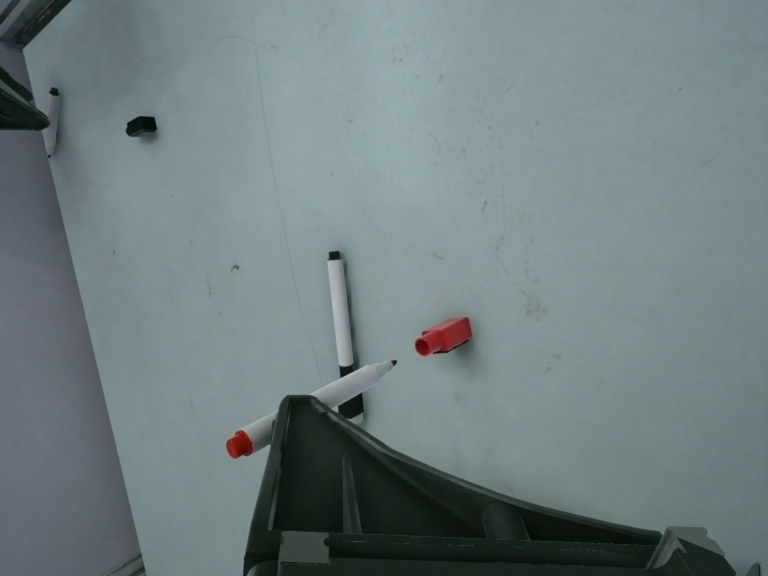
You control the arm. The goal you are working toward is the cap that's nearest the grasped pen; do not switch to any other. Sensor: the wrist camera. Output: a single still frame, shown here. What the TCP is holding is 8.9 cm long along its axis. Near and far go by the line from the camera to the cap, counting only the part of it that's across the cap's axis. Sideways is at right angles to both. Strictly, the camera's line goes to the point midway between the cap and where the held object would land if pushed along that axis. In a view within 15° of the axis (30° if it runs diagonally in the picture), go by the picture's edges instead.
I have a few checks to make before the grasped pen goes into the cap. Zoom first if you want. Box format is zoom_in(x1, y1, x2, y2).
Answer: zoom_in(330, 300, 430, 400)
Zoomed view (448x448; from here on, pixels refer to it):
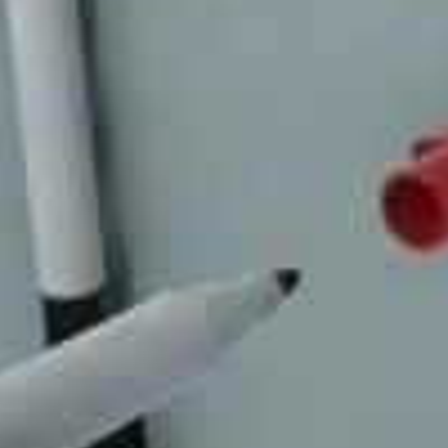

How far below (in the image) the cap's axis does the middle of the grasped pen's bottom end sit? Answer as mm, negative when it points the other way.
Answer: 0

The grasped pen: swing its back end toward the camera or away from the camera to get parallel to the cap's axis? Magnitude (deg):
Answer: 1° away

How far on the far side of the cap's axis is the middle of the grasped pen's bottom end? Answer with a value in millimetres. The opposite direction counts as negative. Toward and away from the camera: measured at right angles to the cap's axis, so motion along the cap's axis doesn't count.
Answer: 10
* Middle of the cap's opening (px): [413, 211]
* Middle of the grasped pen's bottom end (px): [296, 275]
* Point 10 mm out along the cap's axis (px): [356, 241]
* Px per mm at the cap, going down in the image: 9.7
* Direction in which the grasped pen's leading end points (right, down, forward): [0.63, -0.22, 0.75]
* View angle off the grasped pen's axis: 44°
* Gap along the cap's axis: 10 mm
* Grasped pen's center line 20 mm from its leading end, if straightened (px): [168, 342]
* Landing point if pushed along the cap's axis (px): [353, 245]
